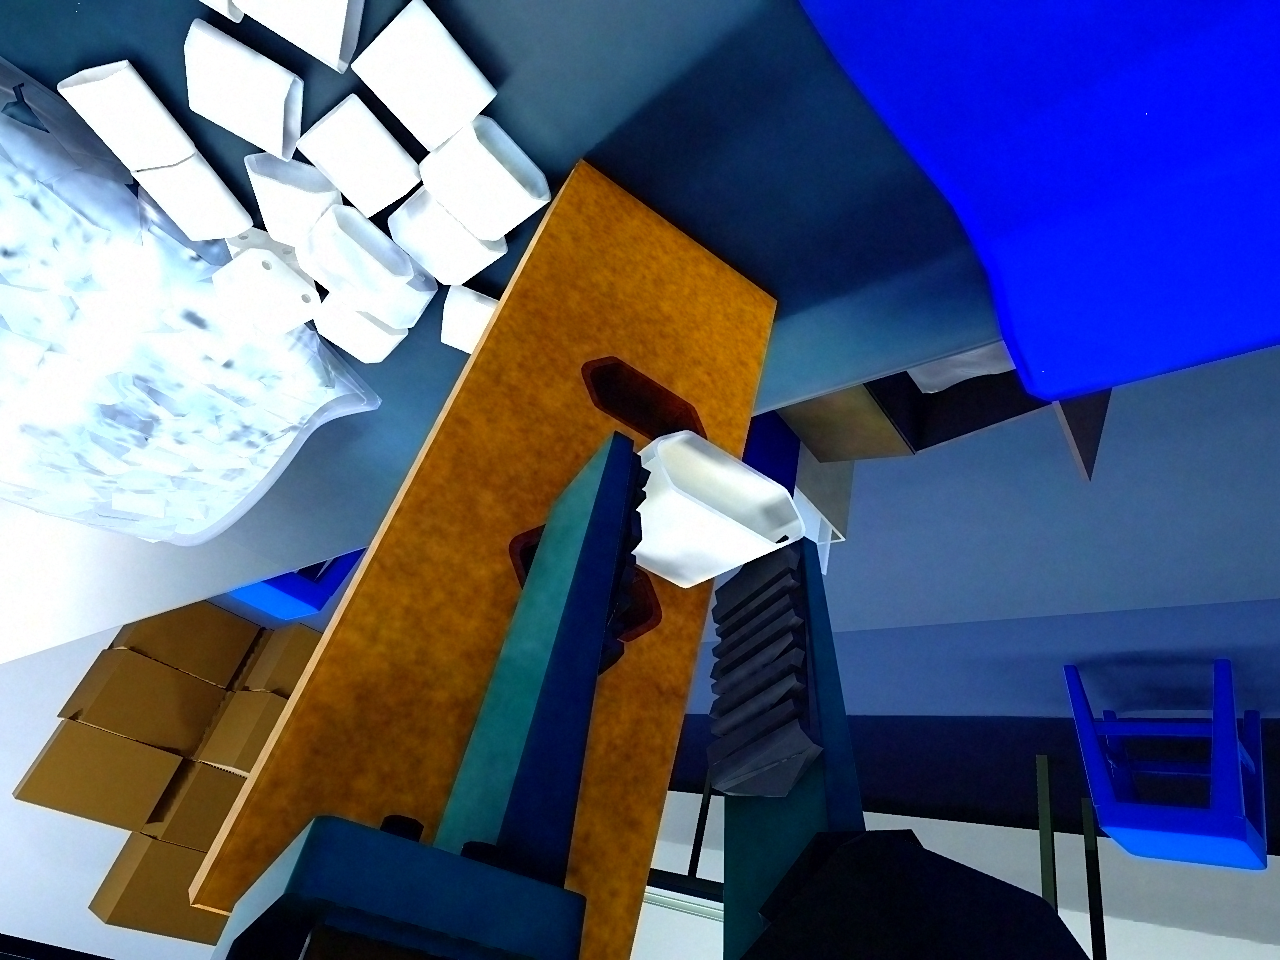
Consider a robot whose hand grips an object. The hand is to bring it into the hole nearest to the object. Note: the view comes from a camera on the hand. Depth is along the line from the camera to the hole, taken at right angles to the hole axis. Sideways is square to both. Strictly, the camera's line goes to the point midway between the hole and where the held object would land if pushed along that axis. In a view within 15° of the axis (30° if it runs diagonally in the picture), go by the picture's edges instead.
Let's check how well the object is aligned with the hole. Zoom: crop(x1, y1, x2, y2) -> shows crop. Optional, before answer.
crop(440, 440, 750, 750)
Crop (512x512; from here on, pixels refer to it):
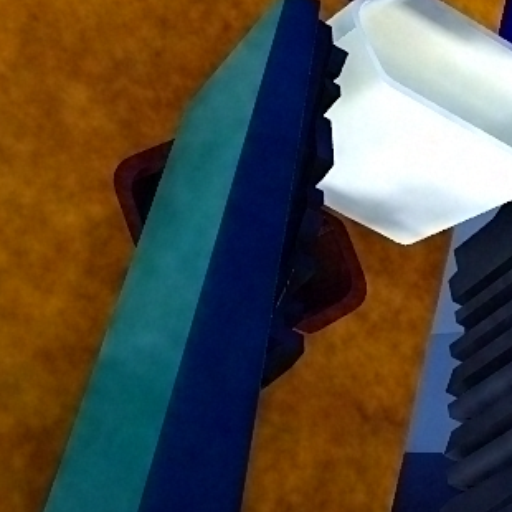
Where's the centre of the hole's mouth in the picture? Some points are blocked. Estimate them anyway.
[245, 235]
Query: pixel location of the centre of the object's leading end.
[340, 164]
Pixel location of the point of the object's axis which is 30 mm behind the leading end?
[476, 85]
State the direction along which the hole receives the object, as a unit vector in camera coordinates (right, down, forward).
[-0.51, 0.35, 0.78]
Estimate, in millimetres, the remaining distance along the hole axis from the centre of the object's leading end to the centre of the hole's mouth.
29.7 mm
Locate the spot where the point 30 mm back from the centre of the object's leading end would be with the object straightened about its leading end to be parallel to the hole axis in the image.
[478, 88]
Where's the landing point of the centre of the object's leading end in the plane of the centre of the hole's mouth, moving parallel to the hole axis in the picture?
[239, 220]
